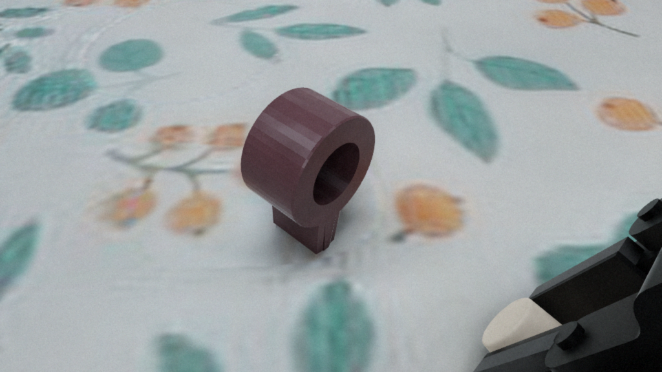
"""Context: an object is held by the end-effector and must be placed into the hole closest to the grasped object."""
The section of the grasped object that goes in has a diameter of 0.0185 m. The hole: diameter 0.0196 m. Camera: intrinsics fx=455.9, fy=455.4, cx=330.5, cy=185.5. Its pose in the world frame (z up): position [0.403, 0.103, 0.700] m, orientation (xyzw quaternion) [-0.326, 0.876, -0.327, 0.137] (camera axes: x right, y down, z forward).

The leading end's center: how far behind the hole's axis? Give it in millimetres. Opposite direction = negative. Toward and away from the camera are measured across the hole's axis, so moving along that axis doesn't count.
11
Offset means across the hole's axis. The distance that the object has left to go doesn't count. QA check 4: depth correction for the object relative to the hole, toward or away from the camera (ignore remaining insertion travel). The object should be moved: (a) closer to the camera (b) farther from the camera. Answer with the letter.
a
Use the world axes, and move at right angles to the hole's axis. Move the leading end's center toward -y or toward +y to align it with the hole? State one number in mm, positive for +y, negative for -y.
-1
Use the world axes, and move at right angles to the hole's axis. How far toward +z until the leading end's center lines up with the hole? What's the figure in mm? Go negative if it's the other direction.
14
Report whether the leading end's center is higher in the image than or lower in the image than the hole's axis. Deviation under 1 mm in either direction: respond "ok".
Lower
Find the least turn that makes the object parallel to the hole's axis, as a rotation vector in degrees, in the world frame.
[0, 22, 0]
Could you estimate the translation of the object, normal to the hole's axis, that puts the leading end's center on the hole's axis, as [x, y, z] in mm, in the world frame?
[0.0, -1.0, 13.5]
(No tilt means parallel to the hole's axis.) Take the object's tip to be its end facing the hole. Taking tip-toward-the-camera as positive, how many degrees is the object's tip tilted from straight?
19 degrees
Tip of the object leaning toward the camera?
Yes
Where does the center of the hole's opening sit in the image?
[337, 174]
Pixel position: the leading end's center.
[505, 320]
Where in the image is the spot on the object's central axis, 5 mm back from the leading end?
[520, 335]
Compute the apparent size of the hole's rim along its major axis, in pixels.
71
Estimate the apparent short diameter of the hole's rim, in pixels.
32
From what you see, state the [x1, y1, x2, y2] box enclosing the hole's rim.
[313, 142, 359, 205]
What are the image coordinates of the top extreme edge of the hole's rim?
[356, 144]
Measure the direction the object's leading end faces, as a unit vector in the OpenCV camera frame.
[-0.70, -0.70, 0.14]
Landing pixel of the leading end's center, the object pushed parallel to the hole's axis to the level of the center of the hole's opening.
[335, 207]
